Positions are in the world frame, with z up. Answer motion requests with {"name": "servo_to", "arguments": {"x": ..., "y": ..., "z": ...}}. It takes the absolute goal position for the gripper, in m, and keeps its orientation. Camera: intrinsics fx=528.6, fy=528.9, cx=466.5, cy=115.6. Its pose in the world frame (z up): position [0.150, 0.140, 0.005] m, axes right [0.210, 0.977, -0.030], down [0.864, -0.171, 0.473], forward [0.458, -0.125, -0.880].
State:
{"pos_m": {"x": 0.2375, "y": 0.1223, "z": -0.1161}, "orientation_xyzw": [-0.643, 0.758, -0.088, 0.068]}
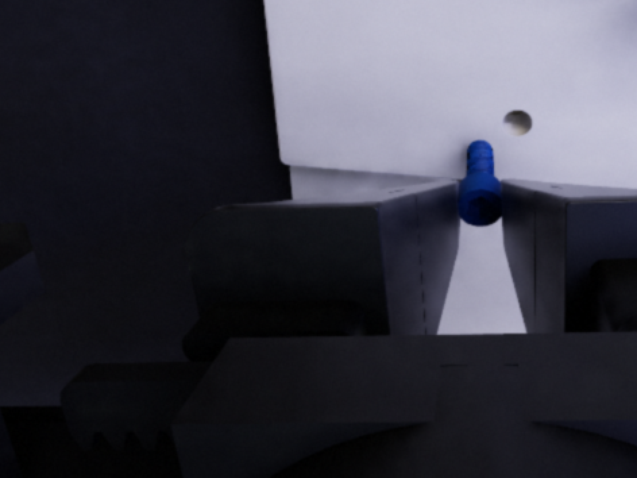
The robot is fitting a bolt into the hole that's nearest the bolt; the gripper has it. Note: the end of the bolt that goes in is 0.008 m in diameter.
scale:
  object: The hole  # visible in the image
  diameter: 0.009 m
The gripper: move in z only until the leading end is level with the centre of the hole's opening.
{"name": "servo_to", "arguments": {"x": 0.2375, "y": 0.1223, "z": -0.1197}}
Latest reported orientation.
[-0.643, 0.758, -0.088, 0.068]
